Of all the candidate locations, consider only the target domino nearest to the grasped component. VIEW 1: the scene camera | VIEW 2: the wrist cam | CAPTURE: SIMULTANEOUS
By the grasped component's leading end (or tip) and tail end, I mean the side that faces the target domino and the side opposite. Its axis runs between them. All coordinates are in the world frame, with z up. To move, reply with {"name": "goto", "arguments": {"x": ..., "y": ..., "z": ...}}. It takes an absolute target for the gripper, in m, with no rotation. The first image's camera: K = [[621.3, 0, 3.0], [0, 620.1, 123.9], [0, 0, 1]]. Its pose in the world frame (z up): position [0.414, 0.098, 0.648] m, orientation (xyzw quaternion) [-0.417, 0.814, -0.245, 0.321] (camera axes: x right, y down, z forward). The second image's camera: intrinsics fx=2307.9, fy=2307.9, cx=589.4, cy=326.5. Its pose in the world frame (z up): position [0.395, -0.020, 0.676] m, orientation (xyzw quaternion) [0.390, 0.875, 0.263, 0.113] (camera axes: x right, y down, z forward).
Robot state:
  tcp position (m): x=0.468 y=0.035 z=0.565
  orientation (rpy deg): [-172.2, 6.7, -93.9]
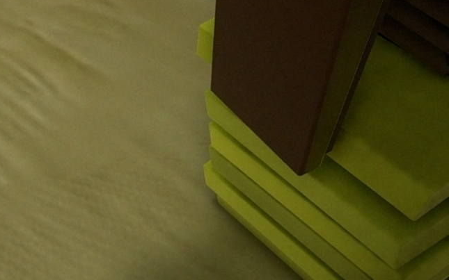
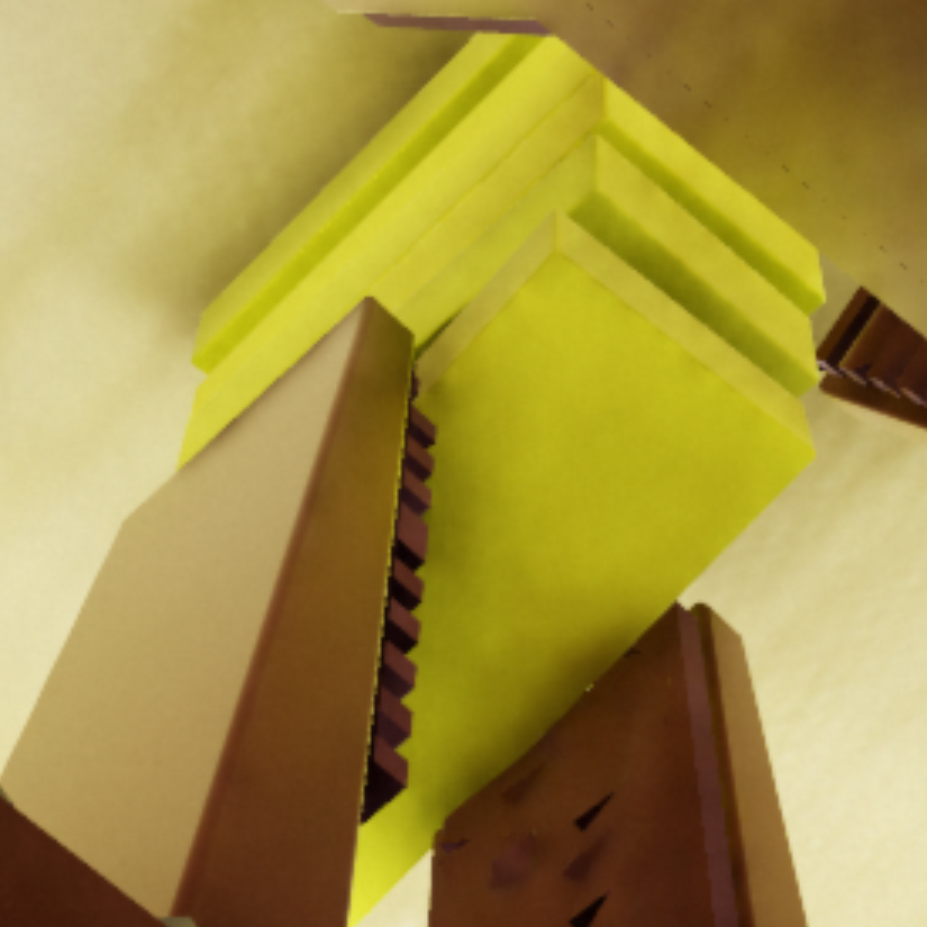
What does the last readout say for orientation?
[-172.2, 6.7, -93.9]
